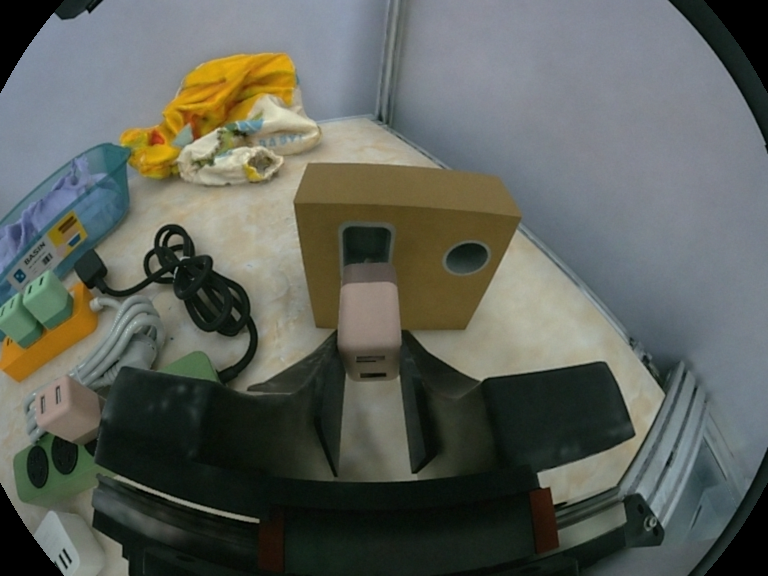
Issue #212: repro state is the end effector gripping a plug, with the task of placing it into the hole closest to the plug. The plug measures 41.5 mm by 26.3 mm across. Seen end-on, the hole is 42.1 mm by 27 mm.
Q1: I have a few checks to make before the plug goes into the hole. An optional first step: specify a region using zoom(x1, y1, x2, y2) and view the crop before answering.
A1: zoom(260, 180, 460, 380)
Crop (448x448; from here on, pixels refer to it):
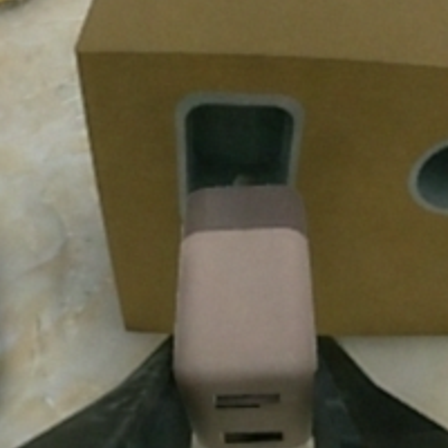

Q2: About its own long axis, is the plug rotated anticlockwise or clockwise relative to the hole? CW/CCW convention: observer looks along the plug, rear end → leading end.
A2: Anticlockwise

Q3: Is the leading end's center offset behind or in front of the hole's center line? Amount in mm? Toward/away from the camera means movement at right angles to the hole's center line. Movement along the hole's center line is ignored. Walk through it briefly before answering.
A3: Leading end at (247, 192), hole at (237, 167)
Gap along the axis ≈ 8.2 mm
Pushed straight in, it lands at (247, 170)
Its miss has a component of 2.8 px away from the viewer
Scale that way ≈ 2.73 px/mm
Offset = 2.8 / 2.73 = 1.0 mm
Answer: Behind, 1.0 mm

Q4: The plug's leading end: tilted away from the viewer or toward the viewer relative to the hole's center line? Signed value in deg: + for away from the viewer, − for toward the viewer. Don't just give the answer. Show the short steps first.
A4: Leading end at (247, 192)
50 mm back along its center line: (249, 368)
If it were straight, that would be at (247, 367)
The difference has a component of 0.4 px away from the viewer
At about 2.28 px/mm, that's 0.4 / 2.28 = 0.2 mm
Its rear end leans asin(0.2 / 50) = 0° that way
Answer: 0

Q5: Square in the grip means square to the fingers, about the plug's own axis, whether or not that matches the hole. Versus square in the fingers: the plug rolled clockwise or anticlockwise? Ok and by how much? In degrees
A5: Anticlockwise, 1°
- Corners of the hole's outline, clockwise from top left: (184, 103), (296, 106), (282, 221), (187, 219)
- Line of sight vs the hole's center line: 44°
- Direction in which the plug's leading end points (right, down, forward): [-0.04, -0.78, 0.63]
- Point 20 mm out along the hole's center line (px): (236, 225)
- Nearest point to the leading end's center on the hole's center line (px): (237, 190)
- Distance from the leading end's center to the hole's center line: 2.8 mm
